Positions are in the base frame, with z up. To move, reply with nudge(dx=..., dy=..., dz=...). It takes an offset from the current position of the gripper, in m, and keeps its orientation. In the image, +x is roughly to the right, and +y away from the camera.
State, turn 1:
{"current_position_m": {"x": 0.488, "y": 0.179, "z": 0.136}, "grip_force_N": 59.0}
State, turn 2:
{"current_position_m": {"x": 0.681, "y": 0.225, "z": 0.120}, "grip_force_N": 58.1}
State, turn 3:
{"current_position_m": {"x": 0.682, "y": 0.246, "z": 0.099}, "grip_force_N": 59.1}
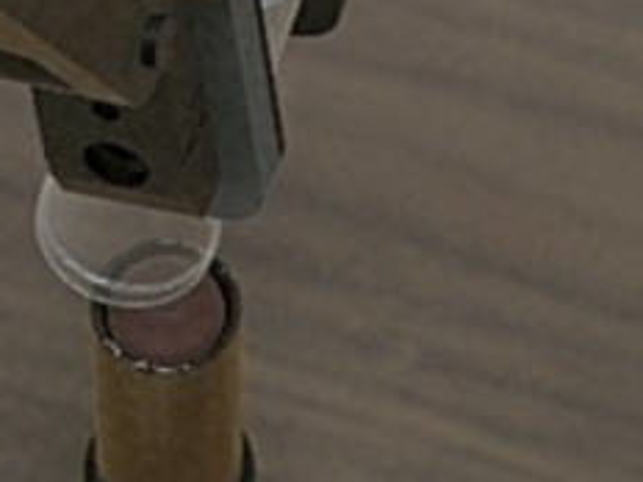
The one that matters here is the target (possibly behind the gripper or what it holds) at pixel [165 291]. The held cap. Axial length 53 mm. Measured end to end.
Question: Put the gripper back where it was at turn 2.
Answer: nudge(dx=-0.001, dy=-0.021, dz=0.021)
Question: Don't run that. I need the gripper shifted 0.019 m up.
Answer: nudge(dx=0.000, dy=0.000, dz=0.019)
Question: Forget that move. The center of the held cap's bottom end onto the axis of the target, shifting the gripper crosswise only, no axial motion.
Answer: nudge(dx=0.004, dy=-0.006, dz=0.000)
